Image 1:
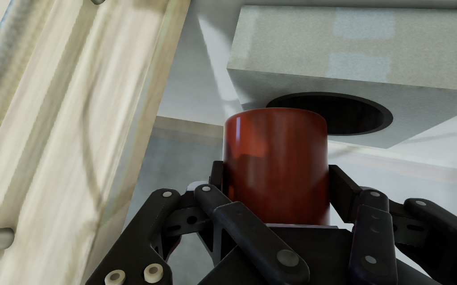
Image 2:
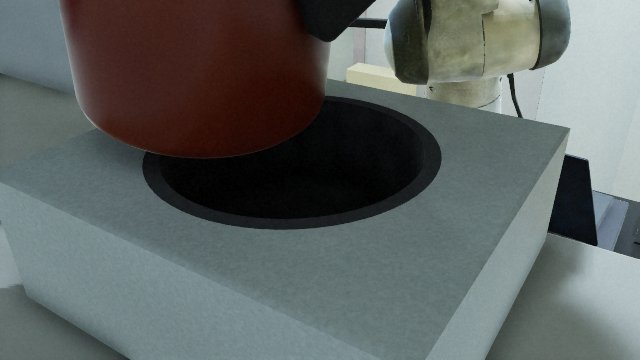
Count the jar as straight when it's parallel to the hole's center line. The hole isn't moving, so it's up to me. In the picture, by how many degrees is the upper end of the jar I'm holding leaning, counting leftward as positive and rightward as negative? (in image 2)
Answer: -5.1°

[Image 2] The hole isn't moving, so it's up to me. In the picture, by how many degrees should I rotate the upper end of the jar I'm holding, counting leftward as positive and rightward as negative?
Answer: 5.1°

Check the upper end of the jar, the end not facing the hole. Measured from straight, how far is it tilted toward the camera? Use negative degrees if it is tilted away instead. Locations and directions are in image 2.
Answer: 9.4°

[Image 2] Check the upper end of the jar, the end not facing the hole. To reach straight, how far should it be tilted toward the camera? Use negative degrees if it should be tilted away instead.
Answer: -9.4°

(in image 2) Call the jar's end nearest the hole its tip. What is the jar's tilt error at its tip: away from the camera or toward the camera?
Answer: The tip is off by 9.4° away from the camera.

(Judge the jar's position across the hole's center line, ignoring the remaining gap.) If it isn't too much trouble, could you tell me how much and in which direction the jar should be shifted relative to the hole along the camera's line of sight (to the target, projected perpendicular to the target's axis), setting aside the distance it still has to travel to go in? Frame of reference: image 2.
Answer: 23.4 mm toward the camera

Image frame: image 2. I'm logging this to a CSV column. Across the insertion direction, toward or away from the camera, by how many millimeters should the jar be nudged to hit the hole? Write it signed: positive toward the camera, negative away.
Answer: 23.4

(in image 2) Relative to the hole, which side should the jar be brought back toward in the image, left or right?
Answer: Right

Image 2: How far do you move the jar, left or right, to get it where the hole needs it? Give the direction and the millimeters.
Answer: 24.0 mm right

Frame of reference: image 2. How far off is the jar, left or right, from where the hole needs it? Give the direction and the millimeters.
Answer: 24.0 mm left
